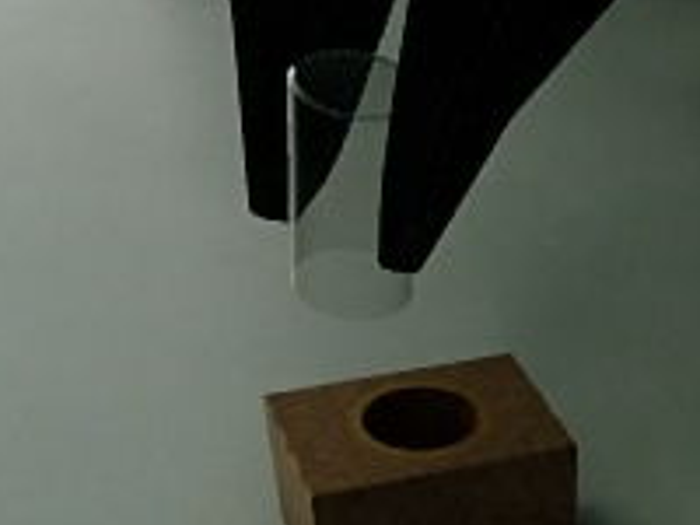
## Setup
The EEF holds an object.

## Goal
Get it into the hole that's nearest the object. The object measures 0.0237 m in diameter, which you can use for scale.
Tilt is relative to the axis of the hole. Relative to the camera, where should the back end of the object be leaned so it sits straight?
Away from the camera
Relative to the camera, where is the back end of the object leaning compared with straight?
Toward the camera
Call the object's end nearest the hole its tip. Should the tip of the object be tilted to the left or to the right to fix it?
The tip should be tilted to the right.
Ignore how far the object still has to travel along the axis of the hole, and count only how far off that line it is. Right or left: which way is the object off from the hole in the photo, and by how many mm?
Left, 11.5 mm
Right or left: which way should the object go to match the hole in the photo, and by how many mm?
Right, 11.5 mm
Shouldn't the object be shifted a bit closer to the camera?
Yes
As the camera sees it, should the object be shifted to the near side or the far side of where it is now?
the near side
